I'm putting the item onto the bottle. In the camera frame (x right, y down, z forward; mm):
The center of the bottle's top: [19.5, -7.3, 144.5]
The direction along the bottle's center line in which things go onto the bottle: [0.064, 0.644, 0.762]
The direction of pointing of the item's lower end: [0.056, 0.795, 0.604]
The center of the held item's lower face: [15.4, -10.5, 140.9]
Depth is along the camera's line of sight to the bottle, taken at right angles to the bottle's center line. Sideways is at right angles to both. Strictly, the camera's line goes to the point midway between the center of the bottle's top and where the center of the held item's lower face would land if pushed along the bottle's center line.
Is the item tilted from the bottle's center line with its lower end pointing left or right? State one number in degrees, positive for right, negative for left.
1

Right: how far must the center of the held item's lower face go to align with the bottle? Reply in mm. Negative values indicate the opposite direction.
3.7

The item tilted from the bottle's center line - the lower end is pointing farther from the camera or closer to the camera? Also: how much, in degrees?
13 degrees closer
